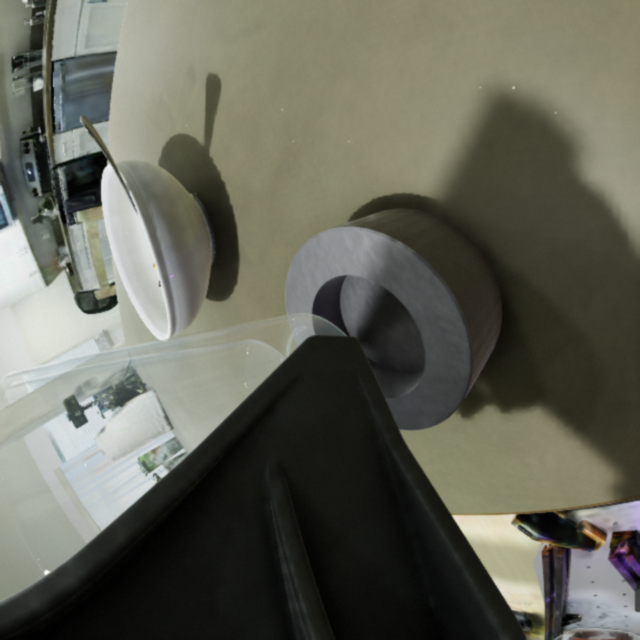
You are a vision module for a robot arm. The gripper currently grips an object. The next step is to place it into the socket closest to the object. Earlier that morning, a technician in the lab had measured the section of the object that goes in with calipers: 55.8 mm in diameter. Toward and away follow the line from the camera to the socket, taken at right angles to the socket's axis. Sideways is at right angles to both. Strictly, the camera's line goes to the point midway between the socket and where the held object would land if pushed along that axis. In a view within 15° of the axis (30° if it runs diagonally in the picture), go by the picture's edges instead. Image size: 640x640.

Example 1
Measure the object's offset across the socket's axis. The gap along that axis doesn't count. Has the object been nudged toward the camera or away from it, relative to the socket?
Toward it
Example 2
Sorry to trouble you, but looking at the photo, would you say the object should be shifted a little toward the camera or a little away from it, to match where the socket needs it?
away
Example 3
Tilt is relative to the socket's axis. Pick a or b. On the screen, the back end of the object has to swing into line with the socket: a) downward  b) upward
a
